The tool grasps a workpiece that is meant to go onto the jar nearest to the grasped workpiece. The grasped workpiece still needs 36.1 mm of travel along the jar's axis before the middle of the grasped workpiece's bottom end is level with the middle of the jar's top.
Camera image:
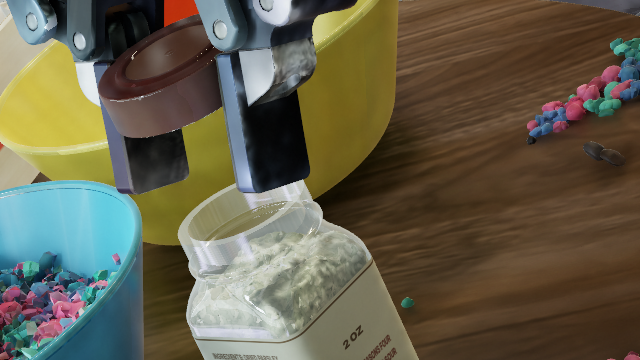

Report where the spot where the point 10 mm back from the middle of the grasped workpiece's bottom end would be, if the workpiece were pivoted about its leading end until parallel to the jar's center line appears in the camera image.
(175, 59)
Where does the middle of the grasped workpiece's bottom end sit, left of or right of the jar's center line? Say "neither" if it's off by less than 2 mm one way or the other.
neither
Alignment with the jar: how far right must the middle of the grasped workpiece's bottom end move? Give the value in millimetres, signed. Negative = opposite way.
-2
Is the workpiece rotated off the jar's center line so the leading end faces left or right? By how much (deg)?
right, 2°
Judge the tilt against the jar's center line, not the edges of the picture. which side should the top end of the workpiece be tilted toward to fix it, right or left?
right
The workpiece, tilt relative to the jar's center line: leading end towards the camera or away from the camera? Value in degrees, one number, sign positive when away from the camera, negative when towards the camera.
1
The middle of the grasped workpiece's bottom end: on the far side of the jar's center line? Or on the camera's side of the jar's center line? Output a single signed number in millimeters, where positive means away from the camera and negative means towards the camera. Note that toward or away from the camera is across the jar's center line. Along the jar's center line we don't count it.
2
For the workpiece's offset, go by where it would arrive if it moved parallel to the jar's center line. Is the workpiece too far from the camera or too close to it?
Too far from the camera, by 2 mm.
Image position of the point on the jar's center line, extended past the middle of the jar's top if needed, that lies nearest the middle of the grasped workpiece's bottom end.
(186, 96)
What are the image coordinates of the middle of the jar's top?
(240, 208)
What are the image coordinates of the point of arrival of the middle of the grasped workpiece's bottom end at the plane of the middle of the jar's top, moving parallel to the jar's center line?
(244, 203)
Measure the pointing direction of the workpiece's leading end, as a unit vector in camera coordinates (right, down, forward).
[0.42, 0.81, 0.40]
